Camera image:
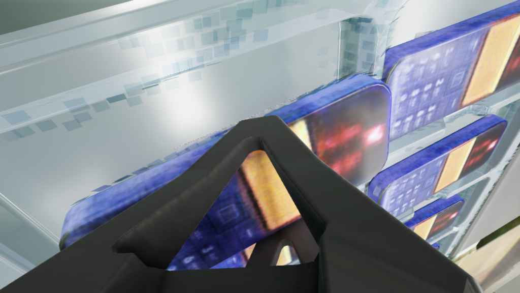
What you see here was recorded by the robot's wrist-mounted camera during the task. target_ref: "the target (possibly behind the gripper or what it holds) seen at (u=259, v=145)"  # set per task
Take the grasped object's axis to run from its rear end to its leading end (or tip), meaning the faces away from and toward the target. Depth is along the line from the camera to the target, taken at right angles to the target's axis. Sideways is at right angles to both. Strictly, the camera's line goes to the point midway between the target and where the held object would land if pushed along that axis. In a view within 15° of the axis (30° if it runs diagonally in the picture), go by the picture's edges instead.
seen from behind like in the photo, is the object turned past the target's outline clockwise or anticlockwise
anticlockwise

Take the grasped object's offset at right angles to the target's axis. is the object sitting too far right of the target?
no

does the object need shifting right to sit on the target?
yes

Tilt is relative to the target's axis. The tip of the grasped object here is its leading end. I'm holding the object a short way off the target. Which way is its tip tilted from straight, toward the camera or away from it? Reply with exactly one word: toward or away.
away

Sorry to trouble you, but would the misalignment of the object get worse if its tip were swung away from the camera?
Yes

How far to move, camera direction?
6 mm away from the camera.

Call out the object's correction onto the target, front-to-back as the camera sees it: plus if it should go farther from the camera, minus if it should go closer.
+6 mm

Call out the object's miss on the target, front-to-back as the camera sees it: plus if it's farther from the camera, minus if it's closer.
-6 mm
